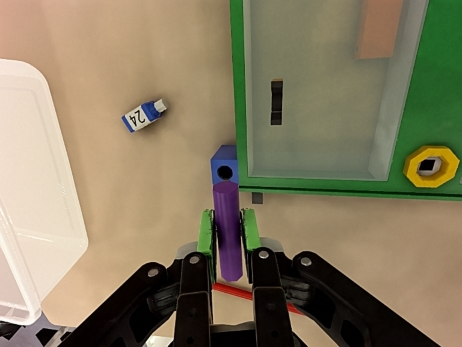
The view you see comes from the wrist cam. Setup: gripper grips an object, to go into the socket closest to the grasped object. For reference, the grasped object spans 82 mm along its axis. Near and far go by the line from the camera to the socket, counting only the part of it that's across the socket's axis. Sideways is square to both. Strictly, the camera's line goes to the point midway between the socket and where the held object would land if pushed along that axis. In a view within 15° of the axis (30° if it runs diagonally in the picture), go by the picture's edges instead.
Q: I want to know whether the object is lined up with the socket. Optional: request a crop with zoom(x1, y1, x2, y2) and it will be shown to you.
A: zoom(180, 120, 280, 220)
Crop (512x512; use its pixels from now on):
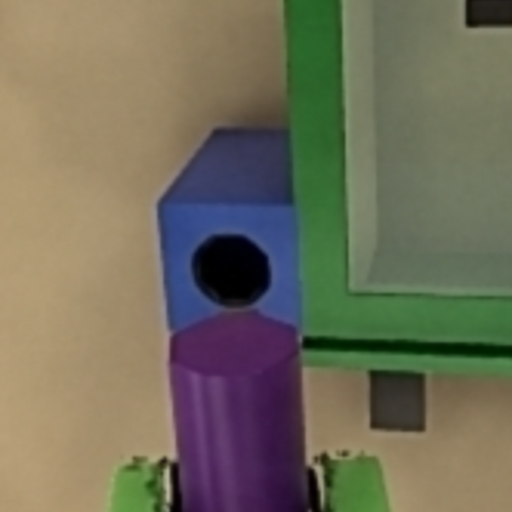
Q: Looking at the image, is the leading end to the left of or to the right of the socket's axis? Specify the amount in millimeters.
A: Right, 5.8 mm
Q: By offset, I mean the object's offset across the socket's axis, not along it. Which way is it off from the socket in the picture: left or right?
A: Right
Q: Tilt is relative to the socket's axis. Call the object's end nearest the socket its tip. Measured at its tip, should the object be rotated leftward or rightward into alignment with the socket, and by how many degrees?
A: Rightward, 12°
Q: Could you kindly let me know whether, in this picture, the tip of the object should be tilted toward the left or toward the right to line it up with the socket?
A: The tip should be tilted toward the right.
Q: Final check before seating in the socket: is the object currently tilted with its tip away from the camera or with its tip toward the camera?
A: It is tilted with its tip 6° away from the camera.
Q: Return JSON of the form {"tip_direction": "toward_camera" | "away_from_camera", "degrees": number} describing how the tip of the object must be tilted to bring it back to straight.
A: {"tip_direction": "toward_camera", "degrees": 6}
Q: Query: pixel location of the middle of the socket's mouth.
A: (231, 270)
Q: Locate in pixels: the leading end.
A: (239, 323)
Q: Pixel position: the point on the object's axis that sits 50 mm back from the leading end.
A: (246, 476)
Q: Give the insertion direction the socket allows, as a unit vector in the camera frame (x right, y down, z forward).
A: [0.19, -0.40, 0.89]
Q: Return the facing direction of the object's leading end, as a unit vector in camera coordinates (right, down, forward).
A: [-0.04, -0.40, 0.91]
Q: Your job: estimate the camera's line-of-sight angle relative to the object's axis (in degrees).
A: 26°
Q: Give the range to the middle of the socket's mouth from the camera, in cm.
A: 23.7 cm
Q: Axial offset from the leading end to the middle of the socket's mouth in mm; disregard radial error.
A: 18.3 mm
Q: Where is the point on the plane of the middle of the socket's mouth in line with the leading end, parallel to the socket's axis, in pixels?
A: (259, 282)
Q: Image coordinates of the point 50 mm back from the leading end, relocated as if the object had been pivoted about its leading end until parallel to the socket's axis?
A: (165, 475)
